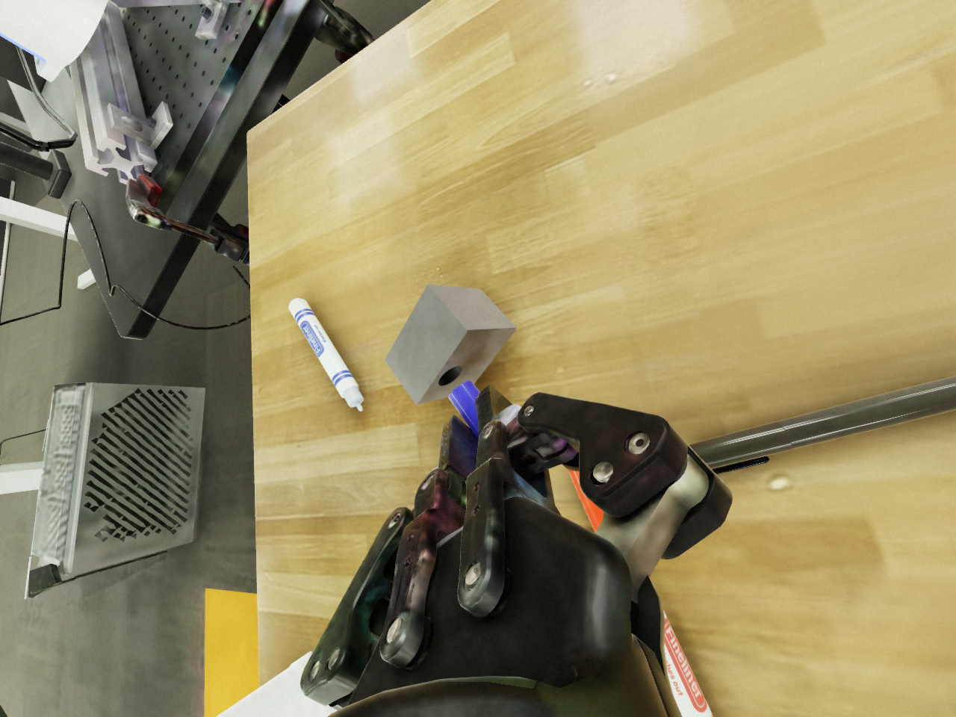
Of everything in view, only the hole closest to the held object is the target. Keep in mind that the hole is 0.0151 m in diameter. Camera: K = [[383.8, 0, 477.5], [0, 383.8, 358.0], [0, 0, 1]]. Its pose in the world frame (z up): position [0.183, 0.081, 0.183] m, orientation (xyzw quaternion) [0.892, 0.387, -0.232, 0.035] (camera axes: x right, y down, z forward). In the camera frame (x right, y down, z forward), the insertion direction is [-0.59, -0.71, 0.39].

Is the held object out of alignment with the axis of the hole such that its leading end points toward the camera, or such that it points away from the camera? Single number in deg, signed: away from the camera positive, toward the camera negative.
-7

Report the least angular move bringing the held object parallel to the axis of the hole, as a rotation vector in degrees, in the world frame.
[0, -6, 4]

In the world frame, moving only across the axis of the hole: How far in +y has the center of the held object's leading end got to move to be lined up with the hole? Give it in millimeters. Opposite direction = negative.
-1

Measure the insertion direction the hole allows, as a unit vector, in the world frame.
[-1.00, 0.00, 0.00]

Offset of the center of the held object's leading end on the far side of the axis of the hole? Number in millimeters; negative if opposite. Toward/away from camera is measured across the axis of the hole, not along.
-3

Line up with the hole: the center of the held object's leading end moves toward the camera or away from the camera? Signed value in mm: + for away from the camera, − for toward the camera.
3

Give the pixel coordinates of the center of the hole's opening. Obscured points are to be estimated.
(450, 376)

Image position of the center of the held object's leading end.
(460, 389)

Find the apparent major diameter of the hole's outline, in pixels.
29 px

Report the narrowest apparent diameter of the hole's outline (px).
11 px

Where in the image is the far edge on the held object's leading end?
(462, 391)

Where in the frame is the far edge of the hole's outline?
(453, 380)

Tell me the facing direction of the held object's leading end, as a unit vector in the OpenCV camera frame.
[-0.59, -0.76, 0.28]

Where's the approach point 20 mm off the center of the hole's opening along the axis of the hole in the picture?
(472, 404)

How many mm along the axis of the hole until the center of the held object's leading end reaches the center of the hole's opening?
10 mm

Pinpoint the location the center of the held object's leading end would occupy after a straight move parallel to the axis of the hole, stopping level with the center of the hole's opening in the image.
(448, 374)

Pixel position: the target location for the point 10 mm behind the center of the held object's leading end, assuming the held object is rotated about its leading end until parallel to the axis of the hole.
(471, 404)

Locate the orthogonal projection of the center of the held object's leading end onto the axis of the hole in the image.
(462, 390)
